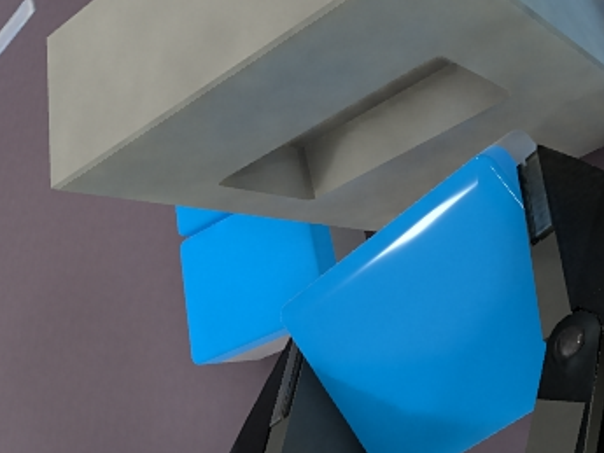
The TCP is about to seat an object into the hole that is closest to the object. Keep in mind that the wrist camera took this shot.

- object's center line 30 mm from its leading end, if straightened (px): x=448, y=388
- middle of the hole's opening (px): x=364, y=139
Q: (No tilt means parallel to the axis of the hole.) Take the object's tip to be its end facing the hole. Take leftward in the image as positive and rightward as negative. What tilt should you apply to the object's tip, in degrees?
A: -21°
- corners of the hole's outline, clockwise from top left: x=213, y=184, x=438, y=54, x=515, y=94, x=311, y=200
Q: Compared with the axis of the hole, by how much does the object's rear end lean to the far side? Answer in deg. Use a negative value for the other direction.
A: 15
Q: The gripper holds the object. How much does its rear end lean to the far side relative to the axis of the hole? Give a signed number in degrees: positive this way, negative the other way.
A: 15
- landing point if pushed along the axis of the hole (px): x=379, y=142
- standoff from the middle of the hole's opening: 15.2 mm
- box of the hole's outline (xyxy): [213, 54, 515, 200]
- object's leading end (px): x=400, y=216
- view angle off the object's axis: 89°
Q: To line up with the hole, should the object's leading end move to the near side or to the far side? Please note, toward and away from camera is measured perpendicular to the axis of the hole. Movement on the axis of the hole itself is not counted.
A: near side
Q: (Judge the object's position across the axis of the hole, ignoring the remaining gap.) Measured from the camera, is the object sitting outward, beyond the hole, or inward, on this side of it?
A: Outward
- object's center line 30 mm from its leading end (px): x=501, y=356
